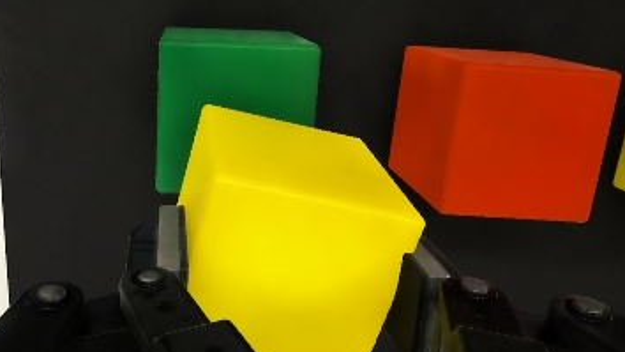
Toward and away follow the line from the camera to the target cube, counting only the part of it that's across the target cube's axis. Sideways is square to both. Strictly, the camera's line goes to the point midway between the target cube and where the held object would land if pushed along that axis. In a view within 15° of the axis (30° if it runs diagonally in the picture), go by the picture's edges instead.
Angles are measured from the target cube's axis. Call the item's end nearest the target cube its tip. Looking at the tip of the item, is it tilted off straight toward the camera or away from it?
Toward
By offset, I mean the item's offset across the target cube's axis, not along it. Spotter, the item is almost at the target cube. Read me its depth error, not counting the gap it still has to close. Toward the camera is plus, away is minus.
-22.4 mm
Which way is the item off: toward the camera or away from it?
Away from the camera, 22.4 mm.
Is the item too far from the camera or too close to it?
Too far from the camera, by 22.4 mm.
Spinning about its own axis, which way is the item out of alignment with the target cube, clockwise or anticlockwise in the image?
It's out clockwise.
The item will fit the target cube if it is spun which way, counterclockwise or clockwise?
counterclockwise
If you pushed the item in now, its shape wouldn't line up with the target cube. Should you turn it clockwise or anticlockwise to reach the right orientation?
Turn it anticlockwise.
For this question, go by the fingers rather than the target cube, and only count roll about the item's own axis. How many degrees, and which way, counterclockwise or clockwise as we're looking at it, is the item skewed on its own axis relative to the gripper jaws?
11 degrees clockwise
